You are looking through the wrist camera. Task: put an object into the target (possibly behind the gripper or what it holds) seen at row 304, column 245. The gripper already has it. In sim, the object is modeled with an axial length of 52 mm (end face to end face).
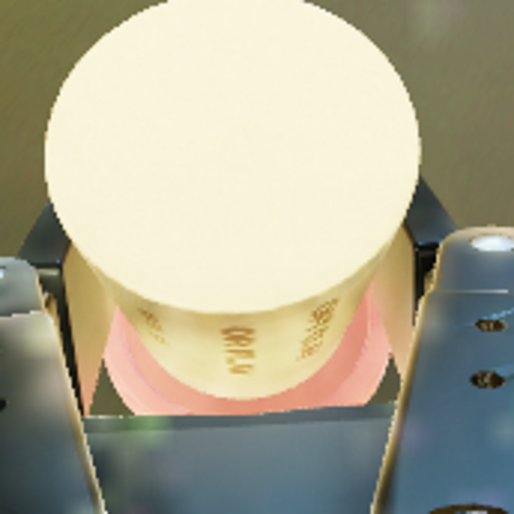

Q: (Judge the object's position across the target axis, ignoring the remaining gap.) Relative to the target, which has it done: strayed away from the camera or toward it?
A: toward
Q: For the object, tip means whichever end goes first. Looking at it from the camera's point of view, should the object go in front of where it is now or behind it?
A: behind
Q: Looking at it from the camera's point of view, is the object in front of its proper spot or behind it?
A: front
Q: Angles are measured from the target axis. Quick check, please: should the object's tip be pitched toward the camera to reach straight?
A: Yes
